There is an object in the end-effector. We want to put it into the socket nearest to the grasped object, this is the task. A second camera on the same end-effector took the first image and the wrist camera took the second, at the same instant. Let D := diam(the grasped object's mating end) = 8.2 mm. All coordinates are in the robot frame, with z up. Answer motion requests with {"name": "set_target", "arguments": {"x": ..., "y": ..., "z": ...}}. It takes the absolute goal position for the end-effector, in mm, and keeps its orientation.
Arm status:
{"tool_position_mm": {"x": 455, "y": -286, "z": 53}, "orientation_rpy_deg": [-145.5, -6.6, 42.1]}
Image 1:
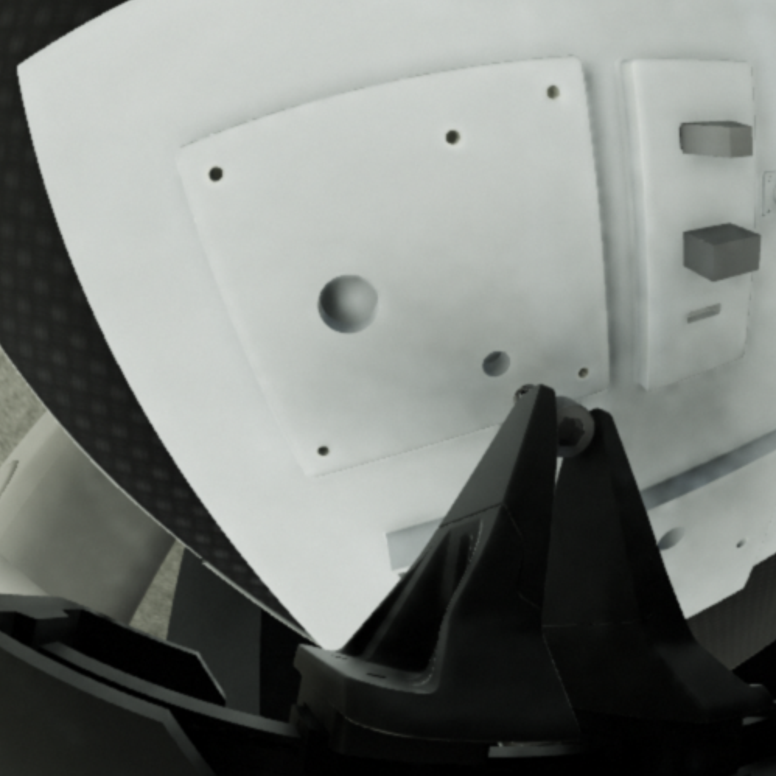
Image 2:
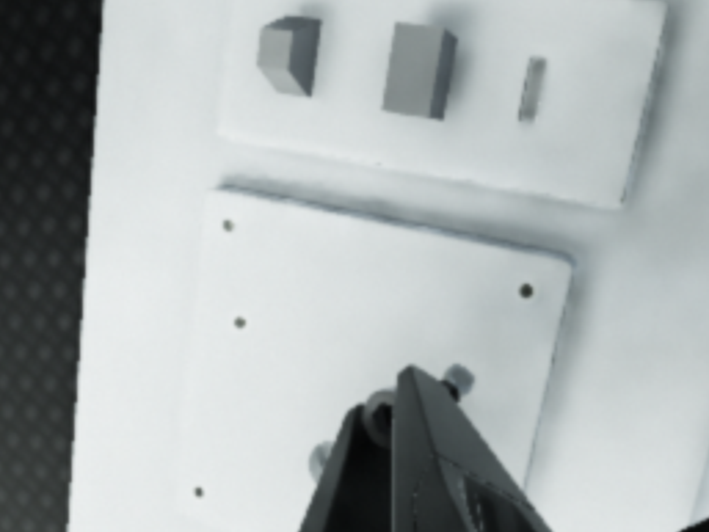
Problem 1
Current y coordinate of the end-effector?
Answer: -286 mm
